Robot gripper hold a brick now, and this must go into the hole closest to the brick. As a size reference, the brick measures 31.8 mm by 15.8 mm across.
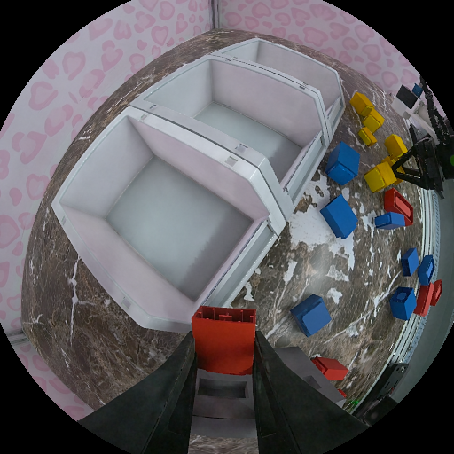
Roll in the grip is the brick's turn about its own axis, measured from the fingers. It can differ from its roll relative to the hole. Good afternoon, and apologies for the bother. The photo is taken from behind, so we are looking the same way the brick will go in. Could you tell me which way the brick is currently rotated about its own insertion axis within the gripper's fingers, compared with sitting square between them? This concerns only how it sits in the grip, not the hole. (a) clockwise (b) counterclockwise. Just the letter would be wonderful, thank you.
a
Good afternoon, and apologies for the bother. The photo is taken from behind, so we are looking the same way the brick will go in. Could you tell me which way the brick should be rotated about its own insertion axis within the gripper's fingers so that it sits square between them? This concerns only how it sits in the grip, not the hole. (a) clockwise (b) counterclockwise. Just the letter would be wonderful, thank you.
b
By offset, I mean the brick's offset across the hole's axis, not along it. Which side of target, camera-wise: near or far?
Near.
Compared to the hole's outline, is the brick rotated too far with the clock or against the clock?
with
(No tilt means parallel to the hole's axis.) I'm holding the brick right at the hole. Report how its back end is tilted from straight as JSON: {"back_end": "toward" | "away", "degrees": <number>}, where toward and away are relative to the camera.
{"back_end": "toward", "degrees": 11}
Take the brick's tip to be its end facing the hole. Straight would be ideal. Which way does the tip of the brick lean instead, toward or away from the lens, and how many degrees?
Away from the lens, 11°
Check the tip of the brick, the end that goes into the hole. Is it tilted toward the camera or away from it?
Away from it
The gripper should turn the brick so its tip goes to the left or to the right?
So the tip goes to the left.
